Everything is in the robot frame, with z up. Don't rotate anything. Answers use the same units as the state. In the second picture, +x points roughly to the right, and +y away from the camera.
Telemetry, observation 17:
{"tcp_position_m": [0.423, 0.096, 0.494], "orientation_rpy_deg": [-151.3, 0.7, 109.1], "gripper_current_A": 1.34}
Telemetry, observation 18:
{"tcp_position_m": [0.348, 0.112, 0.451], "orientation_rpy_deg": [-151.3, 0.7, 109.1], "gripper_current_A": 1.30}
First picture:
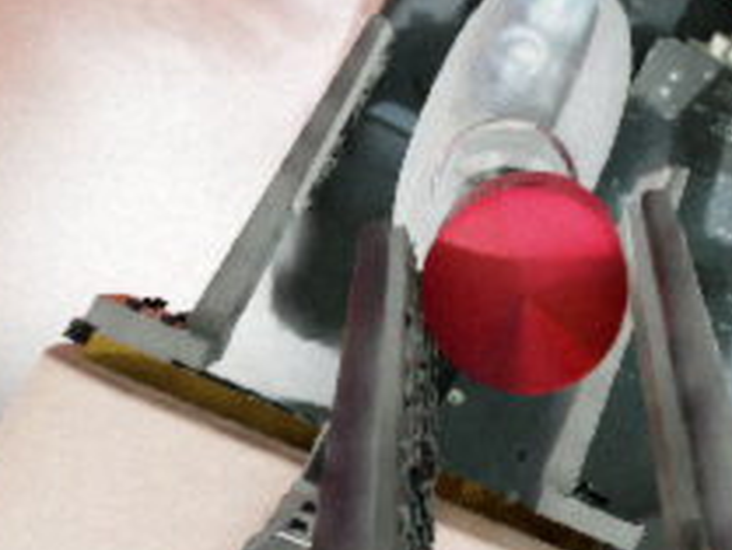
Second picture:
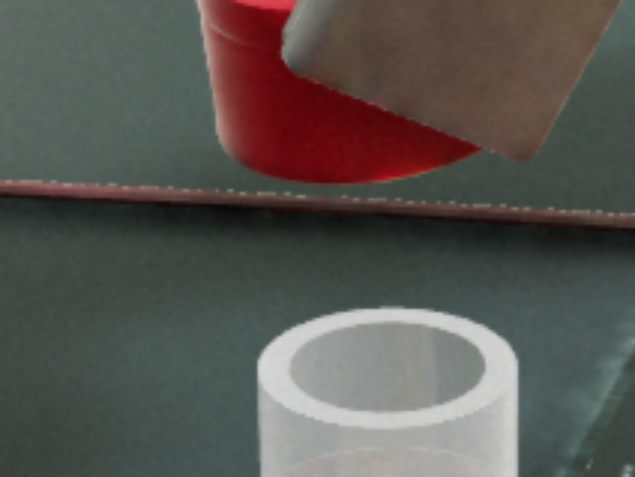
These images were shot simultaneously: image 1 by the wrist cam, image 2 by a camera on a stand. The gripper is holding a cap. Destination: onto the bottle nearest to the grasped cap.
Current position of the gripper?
[0.348, 0.112, 0.451]

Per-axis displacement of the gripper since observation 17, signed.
[-0.075, 0.016, -0.043]

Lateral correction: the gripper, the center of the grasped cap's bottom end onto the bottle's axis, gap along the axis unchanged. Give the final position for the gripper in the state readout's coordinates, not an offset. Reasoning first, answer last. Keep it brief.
Now at [0.348, 0.112, 0.451]
Move by [0.001, -0.005, 0.000]
x: 0.348 + 0.001 = 0.349
y: 0.112 - 0.005 = 0.107
z: 0.451 + 0.000 = 0.451
Answer: [0.349, 0.107, 0.451]

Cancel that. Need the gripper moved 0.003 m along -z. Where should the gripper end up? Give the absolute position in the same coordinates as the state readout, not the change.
[0.348, 0.112, 0.448]
